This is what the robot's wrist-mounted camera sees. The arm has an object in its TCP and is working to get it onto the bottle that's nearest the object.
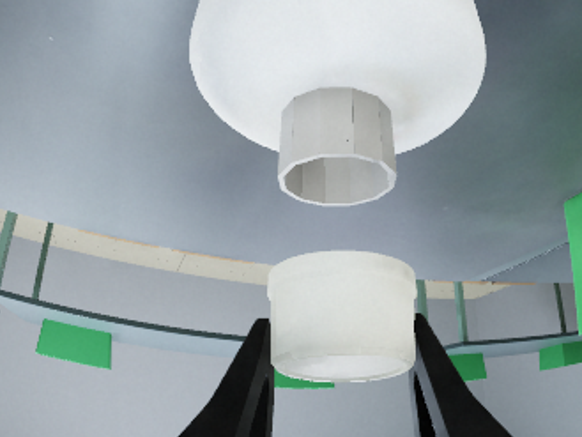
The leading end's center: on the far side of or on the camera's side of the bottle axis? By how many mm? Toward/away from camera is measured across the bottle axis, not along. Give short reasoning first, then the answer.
Leading end at (342, 279), bottle at (337, 182)
Gap along the axis ≈ 23.8 mm
Pushed straight on, it lands at (340, 201)
Its miss has a component of 18.9 px away from the camera
Scale that way ≈ 1.48 px/mm
Offset = 18.9 / 1.48 = 12.8 mm
Answer: far side, 12.8 mm
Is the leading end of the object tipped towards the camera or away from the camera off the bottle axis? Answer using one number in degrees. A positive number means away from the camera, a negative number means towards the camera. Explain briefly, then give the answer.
If it were straight, the object would be seen about 76° from end-on
It's seen about 66° from end-on
Its tail end leans 76 - 66 = 10° towards the camera, so its leading end points away from the camera
Answer: 10
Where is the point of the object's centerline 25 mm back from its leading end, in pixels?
(344, 367)
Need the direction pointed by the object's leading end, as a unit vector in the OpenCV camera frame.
[-0.02, -0.71, 0.71]
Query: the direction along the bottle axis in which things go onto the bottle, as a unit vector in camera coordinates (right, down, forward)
[-0.01, -0.82, 0.58]
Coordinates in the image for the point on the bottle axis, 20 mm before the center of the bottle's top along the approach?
(338, 253)
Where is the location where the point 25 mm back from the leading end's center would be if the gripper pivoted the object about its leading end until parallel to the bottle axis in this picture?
(343, 369)
